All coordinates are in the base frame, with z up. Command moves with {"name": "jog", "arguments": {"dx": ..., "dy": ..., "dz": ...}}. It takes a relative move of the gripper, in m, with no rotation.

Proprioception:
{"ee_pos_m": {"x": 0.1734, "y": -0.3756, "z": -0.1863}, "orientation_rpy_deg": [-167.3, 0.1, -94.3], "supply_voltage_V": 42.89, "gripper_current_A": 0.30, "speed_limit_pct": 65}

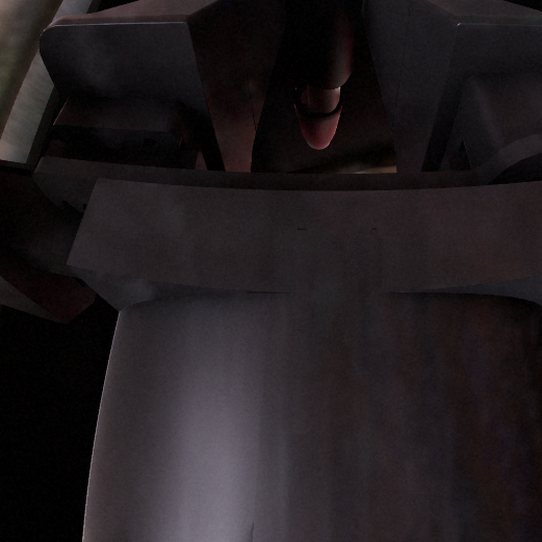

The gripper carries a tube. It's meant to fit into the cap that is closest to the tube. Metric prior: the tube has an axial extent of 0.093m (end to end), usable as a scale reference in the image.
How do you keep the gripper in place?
{"name": "jog", "arguments": {"dx": 0.0000, "dy": 0.0000, "dz": 0.0000}}
